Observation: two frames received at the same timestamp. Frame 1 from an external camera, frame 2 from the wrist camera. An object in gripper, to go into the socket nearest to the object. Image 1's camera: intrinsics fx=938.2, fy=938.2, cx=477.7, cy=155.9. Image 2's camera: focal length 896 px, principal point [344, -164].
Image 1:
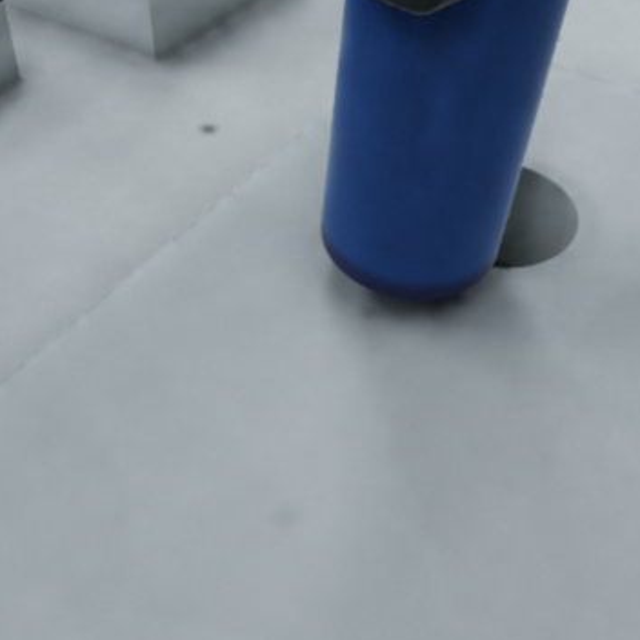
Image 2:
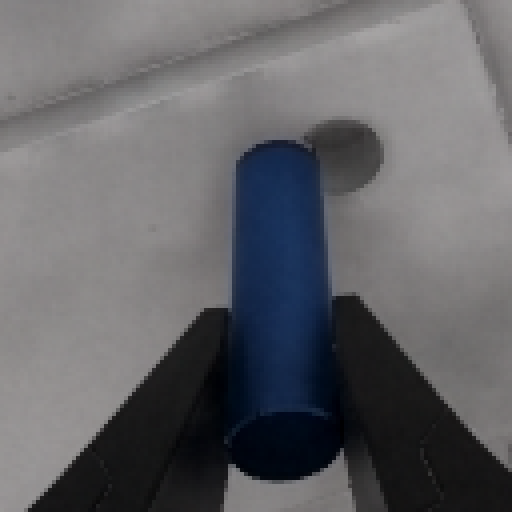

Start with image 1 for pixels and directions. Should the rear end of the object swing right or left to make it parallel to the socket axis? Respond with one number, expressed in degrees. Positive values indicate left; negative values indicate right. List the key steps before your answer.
Leading end at [410, 235]
20 mm back along its center line: [446, 52]
If it were straight, that would be at [424, 38]
The difference has a component of 24.4 px right
At about 12.97 px/mm, that's 24.4 / 12.97 = 1.9 mm
Its rear end leans asin(1.9 / 20) = 5° that way, so its leading end points left
So: 5

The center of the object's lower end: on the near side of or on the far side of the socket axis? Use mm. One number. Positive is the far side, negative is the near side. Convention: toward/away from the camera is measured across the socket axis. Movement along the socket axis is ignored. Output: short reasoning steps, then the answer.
Image 1: leading end at [410, 235], socket at [494, 209]
Image 2: leading end at [277, 171], socket at [339, 157]
Let g be the gap along the axis, d the offset away from image 1's camera, and s the offset to the right in image 1
s ≈ -7.7 mm
In image 1 it looks -3.3 mm out along the axis: 0.79 g + 0.62 d + 0.03 s = -3.3
In image 2 it looks 0.8 mm out along the axis: 0.6 g - 0.45 d + 0.66 s = 0.8
Solving: g = 3.1 mm, d = -8.9 mm
So: -8.9

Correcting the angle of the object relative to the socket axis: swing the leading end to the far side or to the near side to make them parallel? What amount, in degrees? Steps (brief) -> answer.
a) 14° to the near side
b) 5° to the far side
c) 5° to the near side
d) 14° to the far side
If it were straight, the object would be seen about 50° from end-on
It's seen about 45° from end-on
Its rear end leans 50 - 45 = 5° to the near side, so its leading end points to the far side
So: c

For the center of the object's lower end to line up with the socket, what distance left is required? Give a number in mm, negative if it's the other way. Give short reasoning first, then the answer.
Leading end at [410, 235], socket at [494, 209]
Gap along the axis ≈ 3.0 mm
Pushed straight in, it lands at [408, 260]
Its miss has a component of 80.1 px left
Scale that way ≈ 10.44 px/mm
Offset = 80.1 / 10.44 = 7.7 mm
So: -7.7
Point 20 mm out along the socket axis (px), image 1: [518, 31]
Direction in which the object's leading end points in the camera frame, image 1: [-0.18, 0.75, 0.63]
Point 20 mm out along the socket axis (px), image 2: [349, 232]
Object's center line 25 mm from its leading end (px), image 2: [281, 288]
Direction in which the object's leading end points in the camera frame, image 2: [-0.09, -0.41, 0.91]
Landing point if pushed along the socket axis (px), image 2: [277, 161]

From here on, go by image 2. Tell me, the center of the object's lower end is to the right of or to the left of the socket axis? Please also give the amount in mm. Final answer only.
11.7 mm left

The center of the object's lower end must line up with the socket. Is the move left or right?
Right
